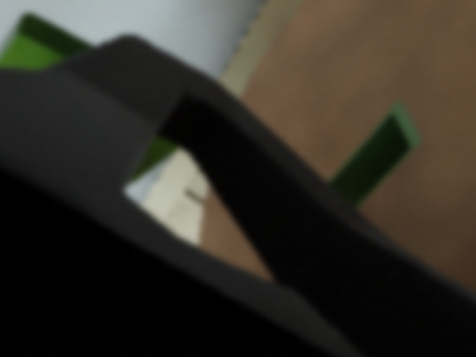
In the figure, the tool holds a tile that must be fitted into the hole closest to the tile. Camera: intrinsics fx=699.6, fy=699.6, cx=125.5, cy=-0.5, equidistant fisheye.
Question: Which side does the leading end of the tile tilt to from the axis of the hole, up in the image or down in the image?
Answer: Down
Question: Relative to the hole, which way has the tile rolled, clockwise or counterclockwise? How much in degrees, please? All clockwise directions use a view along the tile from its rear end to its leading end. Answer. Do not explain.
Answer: Clockwise, 15°
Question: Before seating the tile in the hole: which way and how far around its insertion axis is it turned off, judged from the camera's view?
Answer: clockwise 15°
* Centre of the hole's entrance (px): (342, 194)
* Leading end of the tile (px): (151, 159)
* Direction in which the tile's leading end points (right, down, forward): [0.84, 0.45, 0.30]
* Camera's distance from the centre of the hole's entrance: 10.8 cm
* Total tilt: 7°
